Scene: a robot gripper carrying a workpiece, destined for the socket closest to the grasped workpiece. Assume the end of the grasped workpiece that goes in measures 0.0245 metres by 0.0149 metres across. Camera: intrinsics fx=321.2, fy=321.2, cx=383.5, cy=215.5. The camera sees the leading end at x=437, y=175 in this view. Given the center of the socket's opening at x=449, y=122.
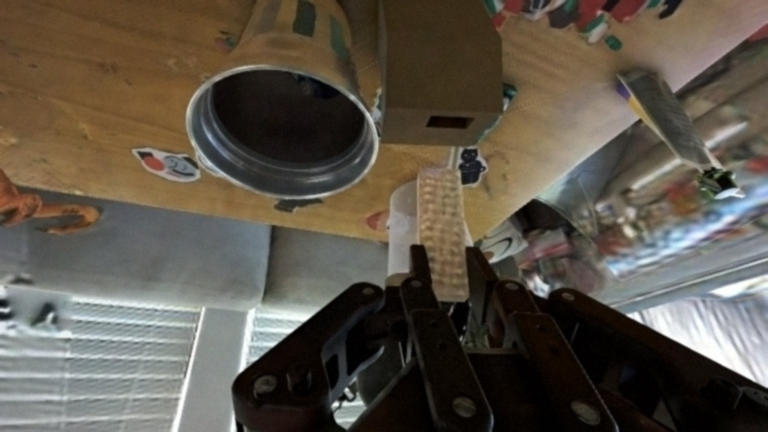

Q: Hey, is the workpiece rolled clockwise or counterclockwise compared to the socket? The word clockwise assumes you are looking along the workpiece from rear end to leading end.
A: counterclockwise

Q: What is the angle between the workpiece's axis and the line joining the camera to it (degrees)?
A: 56°

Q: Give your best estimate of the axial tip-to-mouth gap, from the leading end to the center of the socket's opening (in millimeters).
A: 32.8 mm

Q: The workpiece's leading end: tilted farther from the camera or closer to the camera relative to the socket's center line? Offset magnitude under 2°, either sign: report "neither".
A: farther

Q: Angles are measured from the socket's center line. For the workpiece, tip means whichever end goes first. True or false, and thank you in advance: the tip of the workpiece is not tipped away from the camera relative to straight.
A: False

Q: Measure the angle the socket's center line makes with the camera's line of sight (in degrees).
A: 67°

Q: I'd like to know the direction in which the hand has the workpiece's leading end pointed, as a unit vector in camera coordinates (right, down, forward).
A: [0.04, -0.89, 0.45]

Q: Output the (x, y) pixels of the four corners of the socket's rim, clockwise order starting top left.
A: x=430, y=115, x=475, y=117, x=466, y=128, x=425, y=127

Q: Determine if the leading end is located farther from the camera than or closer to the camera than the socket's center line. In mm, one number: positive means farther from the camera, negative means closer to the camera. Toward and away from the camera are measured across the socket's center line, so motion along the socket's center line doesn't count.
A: 0.5

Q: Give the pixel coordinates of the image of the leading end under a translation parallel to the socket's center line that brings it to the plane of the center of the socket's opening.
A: x=437, y=123

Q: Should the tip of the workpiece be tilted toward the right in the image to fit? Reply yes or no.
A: yes

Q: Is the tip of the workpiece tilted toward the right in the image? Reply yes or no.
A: no
